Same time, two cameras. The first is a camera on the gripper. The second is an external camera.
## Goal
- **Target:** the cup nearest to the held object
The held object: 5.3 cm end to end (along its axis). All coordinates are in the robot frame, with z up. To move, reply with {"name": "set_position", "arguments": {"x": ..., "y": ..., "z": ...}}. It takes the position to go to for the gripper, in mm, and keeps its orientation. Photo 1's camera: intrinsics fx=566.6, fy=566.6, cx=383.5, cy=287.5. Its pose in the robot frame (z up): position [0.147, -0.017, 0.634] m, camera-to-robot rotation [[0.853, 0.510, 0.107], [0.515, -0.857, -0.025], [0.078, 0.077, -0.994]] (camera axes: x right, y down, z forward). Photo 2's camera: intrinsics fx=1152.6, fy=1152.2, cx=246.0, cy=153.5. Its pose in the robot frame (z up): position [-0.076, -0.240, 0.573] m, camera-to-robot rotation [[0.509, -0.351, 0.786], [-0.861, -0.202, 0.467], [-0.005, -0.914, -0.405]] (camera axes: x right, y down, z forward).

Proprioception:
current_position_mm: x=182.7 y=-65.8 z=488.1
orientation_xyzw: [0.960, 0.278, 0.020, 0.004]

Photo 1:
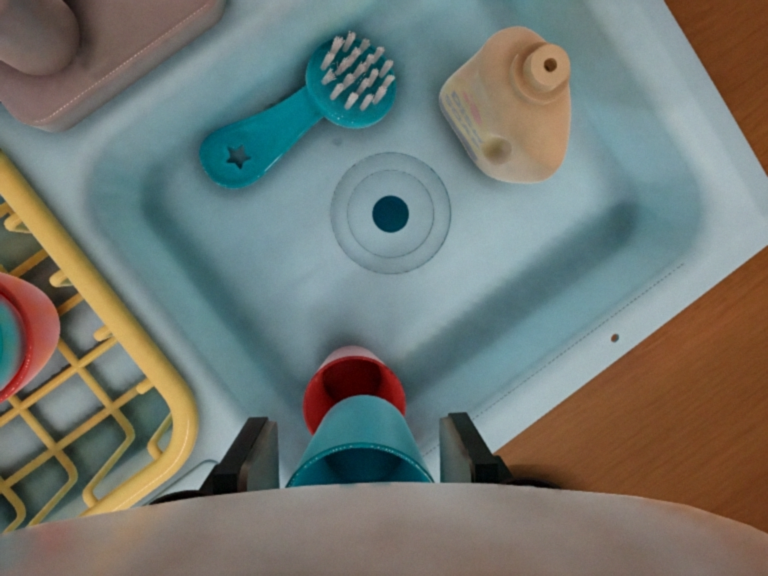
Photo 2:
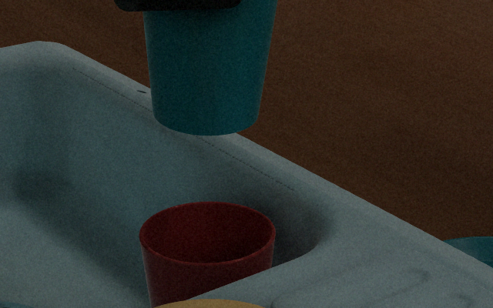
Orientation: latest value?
[0.960, 0.278, 0.020, 0.004]

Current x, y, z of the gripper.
x=182.7 y=-65.8 z=488.1

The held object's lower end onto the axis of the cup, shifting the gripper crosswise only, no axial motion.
{"name": "set_position", "arguments": {"x": 180.9, "y": -66.7, "z": 488.1}}

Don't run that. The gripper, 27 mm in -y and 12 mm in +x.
{"name": "set_position", "arguments": {"x": 194.7, "y": -92.8, "z": 488.1}}
